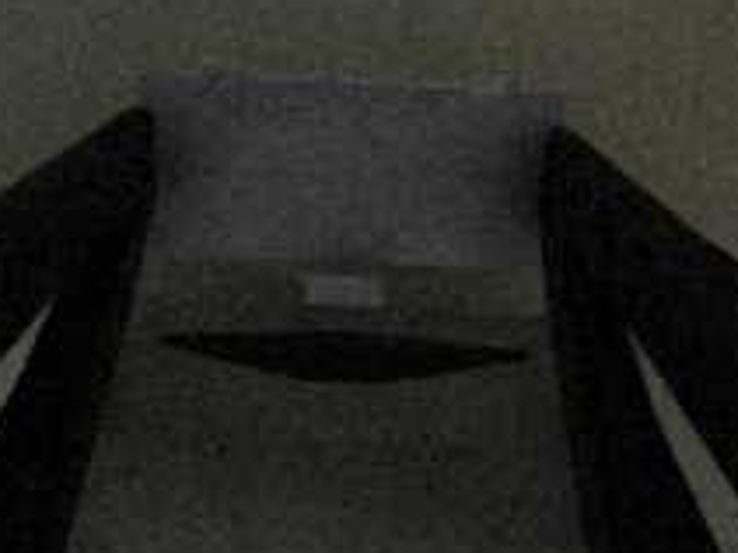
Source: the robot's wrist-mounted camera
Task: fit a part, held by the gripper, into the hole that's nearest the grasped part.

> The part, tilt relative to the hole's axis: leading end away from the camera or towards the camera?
away
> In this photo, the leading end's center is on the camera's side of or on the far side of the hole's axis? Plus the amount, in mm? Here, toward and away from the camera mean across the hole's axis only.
10.1 mm to the camera's side
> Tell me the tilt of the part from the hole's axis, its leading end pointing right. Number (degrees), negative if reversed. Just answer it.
0
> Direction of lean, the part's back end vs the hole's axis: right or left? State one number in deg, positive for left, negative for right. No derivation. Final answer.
0
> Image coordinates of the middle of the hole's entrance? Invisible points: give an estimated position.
(343, 356)
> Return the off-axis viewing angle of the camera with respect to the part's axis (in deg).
45
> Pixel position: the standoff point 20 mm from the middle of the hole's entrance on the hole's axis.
(347, 255)
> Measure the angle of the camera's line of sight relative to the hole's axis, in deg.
46
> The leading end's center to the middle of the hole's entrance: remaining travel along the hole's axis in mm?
21.3 mm
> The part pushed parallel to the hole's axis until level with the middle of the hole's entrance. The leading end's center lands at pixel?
(338, 406)
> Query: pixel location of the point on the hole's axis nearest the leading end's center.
(348, 249)
